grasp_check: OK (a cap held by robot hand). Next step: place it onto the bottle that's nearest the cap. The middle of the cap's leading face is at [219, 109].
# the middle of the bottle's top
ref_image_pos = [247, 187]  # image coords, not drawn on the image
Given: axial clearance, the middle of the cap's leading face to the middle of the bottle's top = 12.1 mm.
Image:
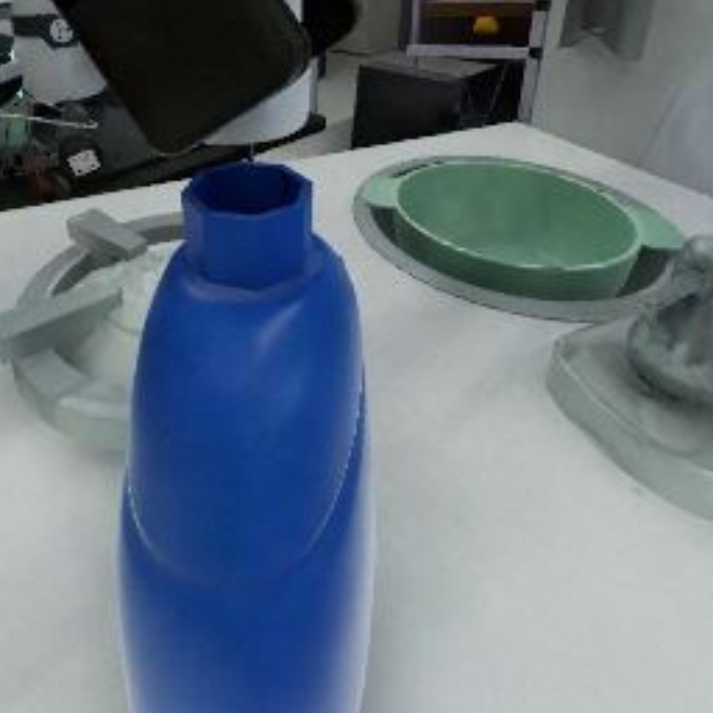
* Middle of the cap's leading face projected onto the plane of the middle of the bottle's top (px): [223, 184]
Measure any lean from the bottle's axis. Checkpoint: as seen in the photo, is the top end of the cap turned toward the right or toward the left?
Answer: right
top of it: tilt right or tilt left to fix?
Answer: left
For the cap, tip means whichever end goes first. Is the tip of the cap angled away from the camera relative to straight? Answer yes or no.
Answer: yes
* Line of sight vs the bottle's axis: 63°
